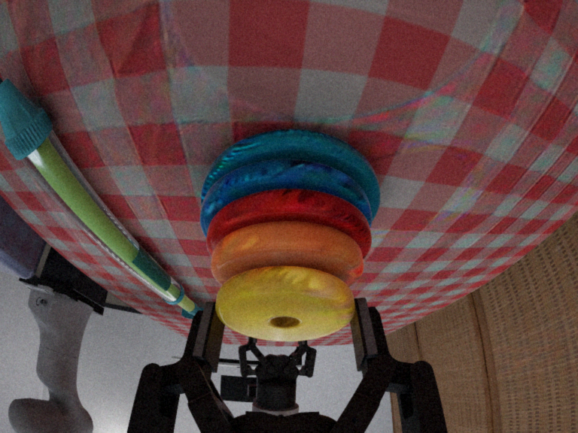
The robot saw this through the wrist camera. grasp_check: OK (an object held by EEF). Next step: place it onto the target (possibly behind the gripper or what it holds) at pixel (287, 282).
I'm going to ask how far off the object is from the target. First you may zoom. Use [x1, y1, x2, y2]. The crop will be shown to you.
[80, 100, 390, 410]
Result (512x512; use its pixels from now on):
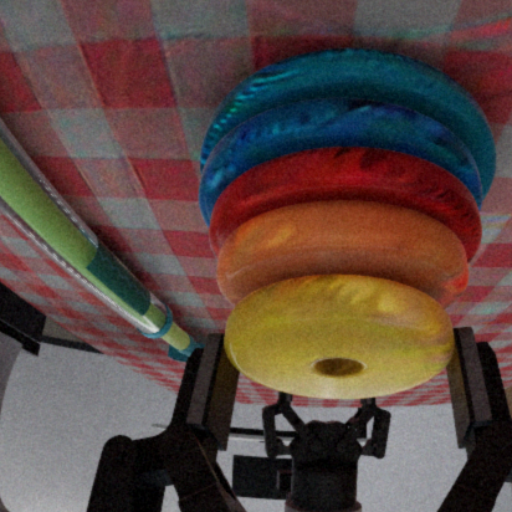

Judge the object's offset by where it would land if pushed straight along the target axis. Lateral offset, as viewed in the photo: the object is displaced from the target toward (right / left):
Left

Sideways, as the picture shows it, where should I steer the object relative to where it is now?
Further right

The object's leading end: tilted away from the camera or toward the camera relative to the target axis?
away

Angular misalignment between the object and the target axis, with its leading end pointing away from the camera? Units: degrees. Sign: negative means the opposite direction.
+10

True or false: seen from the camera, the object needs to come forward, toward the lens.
True

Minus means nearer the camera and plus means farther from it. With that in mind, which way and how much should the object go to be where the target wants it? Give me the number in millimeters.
-6.0 mm
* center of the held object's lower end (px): [339, 330]
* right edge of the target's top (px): [461, 299]
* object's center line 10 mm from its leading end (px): [339, 356]
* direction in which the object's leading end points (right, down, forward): [0.00, -0.70, 0.71]
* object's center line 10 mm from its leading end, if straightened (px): [339, 358]
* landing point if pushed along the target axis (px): [339, 307]
